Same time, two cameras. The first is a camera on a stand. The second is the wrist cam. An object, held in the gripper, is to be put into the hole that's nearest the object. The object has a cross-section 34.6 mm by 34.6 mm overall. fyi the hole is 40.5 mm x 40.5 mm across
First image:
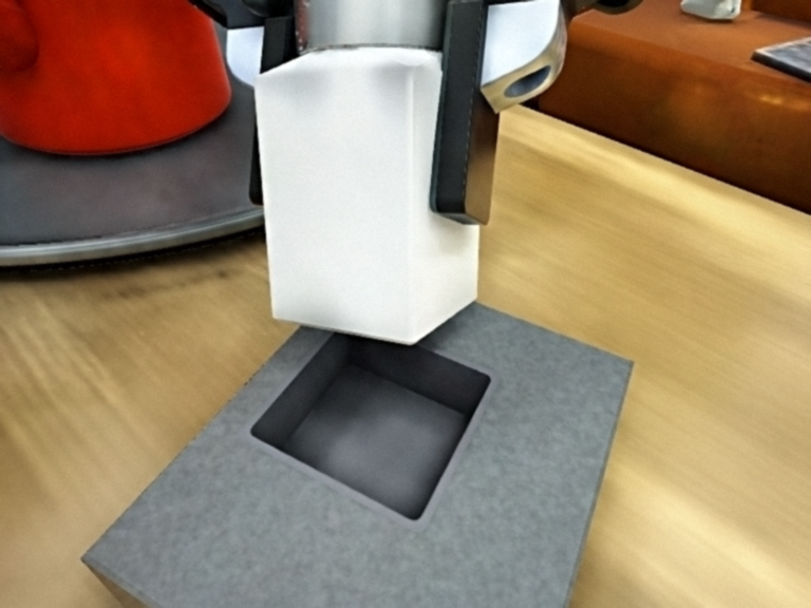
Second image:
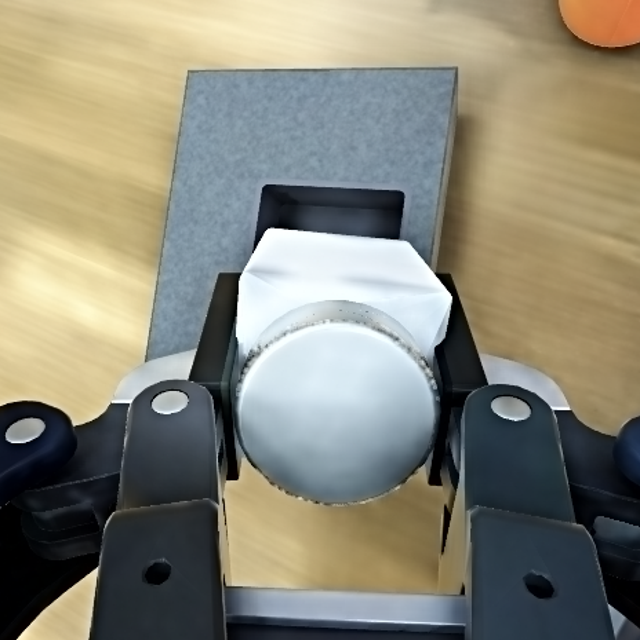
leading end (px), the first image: (380, 310)
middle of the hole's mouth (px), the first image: (377, 403)
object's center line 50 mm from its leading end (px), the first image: (375, 73)
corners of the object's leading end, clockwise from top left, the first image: (270, 321), (356, 284), (478, 300), (414, 348)
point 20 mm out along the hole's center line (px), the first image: (378, 343)
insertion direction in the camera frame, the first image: [-0.05, 0.72, 0.69]
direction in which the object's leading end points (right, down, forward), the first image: [0.00, 0.96, 0.29]
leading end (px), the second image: (329, 303)
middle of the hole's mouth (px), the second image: (321, 259)
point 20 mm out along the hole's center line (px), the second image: (303, 241)
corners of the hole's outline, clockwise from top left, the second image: (262, 183), (405, 190), (384, 341), (242, 323)
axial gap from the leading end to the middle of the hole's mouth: 14.3 mm
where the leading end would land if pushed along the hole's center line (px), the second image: (340, 310)
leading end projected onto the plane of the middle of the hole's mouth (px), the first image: (379, 351)
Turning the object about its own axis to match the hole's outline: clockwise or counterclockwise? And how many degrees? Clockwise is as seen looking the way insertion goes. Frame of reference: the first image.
counterclockwise, 1 deg
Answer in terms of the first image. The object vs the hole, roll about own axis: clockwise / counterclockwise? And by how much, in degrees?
clockwise, 1 deg
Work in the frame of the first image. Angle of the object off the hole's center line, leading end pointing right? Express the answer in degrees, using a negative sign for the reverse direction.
3
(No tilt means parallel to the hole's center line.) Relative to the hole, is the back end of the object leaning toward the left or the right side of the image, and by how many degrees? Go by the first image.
Toward the left side, 3 degrees
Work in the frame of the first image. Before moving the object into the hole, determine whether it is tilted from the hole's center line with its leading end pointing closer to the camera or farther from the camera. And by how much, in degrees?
closer, 27 deg
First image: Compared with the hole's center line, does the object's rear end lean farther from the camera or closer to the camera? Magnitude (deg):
farther, 27 deg
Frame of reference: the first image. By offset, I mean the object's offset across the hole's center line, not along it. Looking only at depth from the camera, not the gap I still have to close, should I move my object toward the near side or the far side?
Toward the near side.
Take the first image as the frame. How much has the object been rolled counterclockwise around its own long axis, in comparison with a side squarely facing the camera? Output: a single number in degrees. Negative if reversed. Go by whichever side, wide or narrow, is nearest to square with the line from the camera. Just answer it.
-30
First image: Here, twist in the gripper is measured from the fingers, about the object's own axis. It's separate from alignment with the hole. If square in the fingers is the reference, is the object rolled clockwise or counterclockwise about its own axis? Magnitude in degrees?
clockwise, 6 deg
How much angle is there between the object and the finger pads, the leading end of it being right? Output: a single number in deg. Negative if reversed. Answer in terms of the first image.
0
